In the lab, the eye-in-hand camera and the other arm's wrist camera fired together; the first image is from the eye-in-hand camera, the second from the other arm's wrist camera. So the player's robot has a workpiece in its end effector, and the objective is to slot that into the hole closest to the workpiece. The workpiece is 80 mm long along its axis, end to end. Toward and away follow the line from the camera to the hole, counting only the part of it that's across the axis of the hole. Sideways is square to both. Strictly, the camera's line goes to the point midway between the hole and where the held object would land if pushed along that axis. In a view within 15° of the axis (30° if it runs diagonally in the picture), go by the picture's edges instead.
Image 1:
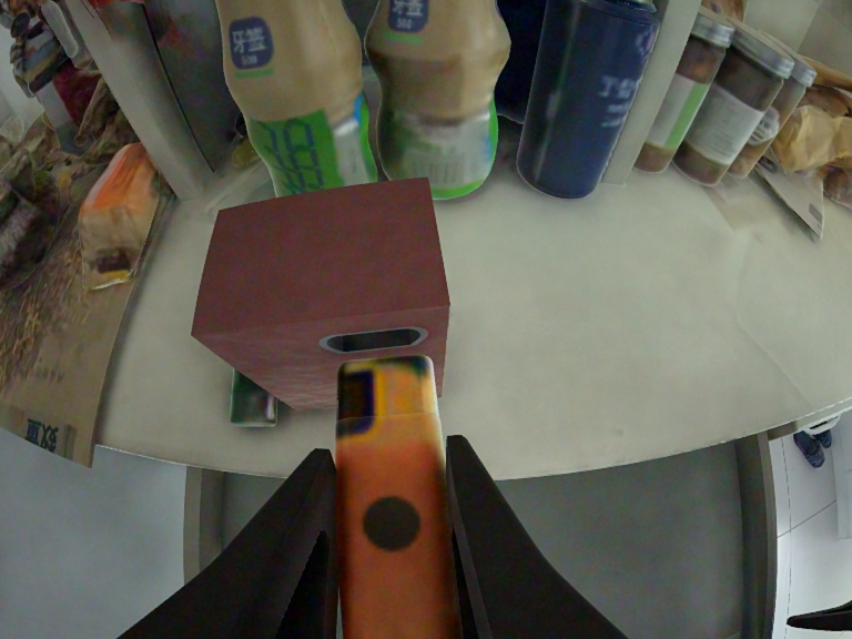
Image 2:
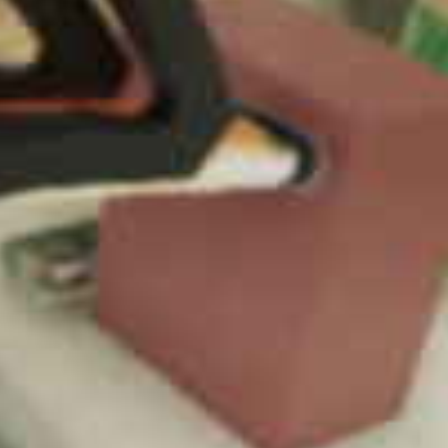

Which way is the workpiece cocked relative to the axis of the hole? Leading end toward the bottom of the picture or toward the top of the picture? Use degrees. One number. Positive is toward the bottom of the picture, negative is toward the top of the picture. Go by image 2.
8
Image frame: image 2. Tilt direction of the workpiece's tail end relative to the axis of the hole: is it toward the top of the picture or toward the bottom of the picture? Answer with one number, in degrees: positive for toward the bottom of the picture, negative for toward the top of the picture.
-8
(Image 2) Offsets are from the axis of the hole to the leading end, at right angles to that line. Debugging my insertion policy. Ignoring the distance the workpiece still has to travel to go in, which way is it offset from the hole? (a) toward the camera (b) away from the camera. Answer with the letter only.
a
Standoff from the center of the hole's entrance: 7.4 mm
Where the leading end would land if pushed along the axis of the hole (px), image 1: [382, 336]
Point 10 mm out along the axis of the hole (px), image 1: [376, 379]
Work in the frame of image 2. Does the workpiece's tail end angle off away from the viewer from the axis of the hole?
No
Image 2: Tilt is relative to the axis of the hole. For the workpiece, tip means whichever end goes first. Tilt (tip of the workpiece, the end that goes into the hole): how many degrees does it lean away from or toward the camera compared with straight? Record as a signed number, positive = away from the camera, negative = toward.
4°
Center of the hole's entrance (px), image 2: [269, 144]
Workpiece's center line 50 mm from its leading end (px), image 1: [399, 590]
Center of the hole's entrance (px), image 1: [373, 340]
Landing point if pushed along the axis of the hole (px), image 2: [281, 139]
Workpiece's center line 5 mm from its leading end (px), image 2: [232, 145]
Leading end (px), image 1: [384, 365]
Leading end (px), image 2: [252, 145]
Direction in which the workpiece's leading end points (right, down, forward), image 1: [-0.09, -0.81, 0.58]
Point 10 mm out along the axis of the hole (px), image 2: [230, 152]
